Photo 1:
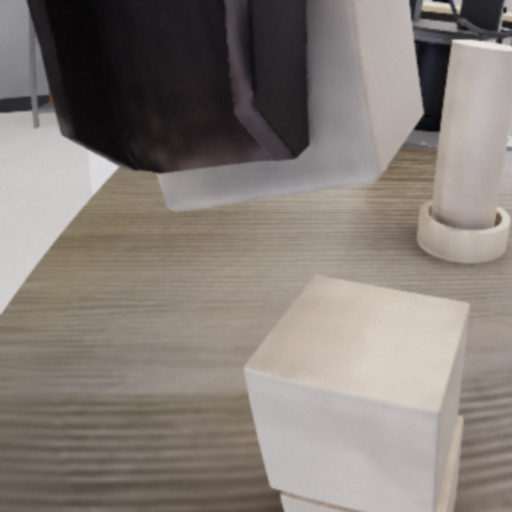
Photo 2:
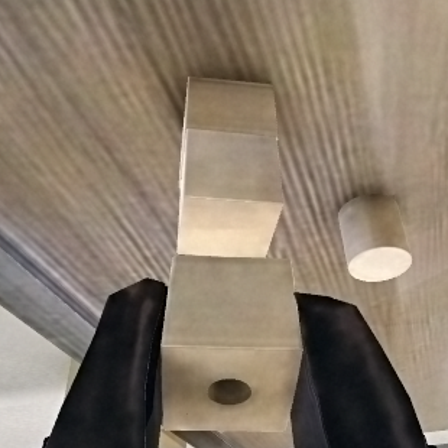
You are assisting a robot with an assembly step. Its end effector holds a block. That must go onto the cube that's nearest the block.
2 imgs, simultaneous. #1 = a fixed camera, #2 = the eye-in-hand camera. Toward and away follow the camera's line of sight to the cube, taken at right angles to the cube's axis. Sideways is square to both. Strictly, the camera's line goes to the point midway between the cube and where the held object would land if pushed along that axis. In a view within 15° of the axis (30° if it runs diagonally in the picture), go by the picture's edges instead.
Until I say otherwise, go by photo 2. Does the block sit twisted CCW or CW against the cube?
It sits twisted 4° CCW.

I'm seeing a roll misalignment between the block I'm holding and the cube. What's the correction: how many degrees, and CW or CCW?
4° CW

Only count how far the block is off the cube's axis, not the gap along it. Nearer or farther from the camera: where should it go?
farther

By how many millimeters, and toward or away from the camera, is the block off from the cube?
10 mm toward the camera.

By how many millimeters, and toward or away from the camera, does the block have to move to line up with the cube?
10 mm away from the camera.

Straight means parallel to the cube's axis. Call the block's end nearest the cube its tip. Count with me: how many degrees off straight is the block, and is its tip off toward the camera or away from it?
15 degrees, away from the camera.

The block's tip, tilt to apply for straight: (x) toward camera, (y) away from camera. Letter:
x
